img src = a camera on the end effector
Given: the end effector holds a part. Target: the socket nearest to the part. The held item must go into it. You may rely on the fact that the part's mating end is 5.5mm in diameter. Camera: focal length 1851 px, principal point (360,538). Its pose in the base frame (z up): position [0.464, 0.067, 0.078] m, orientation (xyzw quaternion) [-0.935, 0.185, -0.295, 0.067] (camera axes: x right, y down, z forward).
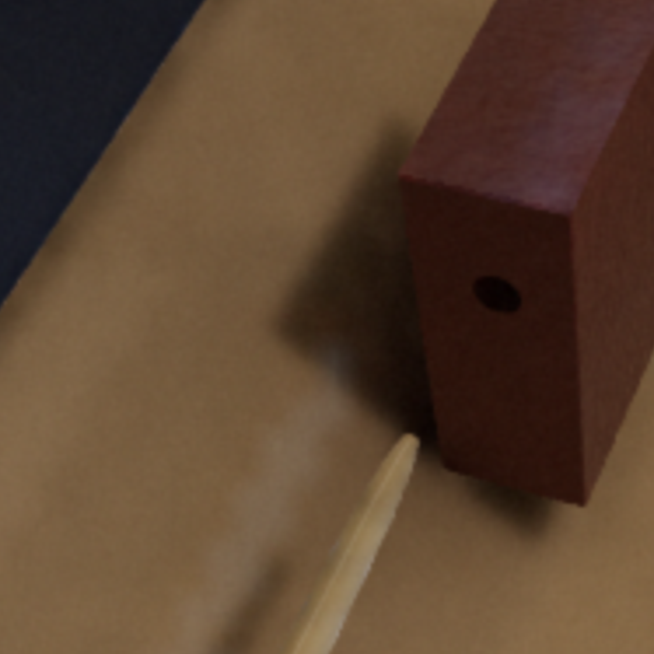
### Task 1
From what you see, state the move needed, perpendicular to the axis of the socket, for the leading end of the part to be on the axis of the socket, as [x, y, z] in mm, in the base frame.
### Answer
[1.7, -2.5, -2.9]
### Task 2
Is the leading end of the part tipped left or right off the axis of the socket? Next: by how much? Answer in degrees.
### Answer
0°
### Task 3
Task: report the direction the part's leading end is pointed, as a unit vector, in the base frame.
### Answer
[0.84, 0.47, -0.26]
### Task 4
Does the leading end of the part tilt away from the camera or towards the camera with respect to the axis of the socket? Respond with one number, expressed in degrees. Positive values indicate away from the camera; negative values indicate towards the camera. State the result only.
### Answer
16
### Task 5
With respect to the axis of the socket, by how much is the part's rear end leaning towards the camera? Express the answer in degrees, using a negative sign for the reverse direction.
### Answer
16
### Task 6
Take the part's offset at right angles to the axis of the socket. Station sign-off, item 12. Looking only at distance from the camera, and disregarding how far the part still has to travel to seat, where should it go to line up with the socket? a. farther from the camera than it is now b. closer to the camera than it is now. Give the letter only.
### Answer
a
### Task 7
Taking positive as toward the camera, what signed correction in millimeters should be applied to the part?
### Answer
-3.8 mm
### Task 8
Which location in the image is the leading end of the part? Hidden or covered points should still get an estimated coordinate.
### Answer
(411,438)
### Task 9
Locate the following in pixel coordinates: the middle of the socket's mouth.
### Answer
(497,294)
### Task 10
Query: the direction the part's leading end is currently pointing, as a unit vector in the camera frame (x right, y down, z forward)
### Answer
[0.32, -0.63, 0.70]
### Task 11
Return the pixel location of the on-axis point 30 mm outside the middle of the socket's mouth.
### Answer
(422,443)
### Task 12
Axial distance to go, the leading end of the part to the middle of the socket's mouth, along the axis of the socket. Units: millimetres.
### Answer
32.4 mm
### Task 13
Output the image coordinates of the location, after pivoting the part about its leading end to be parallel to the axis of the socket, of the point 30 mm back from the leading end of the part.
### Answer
(326,607)
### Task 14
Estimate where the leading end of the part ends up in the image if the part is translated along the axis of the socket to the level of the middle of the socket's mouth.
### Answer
(494,275)
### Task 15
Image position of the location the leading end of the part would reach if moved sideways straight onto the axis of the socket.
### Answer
(416,456)
